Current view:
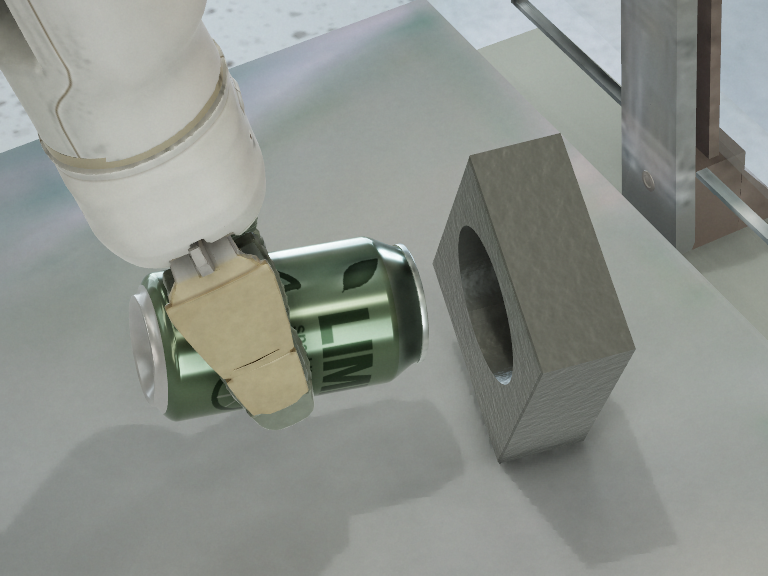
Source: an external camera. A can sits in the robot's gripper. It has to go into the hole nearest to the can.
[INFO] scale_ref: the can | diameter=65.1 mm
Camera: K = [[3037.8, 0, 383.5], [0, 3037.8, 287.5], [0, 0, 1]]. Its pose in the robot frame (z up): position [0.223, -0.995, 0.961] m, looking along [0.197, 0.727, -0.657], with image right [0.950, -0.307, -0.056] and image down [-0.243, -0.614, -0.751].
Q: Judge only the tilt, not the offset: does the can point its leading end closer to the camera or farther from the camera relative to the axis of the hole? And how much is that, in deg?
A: farther, 3°
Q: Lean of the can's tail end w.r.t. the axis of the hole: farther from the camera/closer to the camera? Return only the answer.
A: closer
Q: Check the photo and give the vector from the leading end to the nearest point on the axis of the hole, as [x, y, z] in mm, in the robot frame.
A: [0.0, -21.8, 8.0]
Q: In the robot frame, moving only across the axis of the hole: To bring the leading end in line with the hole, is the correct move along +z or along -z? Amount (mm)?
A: +z, 8.0 mm
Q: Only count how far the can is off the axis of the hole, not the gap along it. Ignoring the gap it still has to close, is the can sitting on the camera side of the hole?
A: No
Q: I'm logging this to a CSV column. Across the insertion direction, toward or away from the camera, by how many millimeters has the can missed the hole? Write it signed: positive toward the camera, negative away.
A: -21.5
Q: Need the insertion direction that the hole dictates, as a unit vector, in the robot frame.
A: [1.00, 0.00, 0.00]
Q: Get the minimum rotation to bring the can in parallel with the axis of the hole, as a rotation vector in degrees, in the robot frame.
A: [0, -5, 1]
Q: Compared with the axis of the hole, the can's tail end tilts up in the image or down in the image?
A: up
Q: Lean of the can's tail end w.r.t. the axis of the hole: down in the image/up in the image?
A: up
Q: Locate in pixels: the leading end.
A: [410, 303]
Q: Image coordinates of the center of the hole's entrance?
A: [485, 305]
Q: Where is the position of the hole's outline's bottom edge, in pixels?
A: [505, 384]
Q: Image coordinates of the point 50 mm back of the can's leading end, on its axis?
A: [300, 322]
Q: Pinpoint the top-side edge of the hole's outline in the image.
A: [464, 225]
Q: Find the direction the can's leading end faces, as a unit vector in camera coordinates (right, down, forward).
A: [0.96, -0.17, 0.24]
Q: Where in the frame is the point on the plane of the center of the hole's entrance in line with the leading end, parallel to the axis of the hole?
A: [469, 288]
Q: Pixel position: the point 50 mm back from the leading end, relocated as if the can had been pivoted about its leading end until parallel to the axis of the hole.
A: [301, 331]
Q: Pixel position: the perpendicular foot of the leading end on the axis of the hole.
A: [425, 320]
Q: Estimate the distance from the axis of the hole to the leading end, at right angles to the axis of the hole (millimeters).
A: 23.2 mm
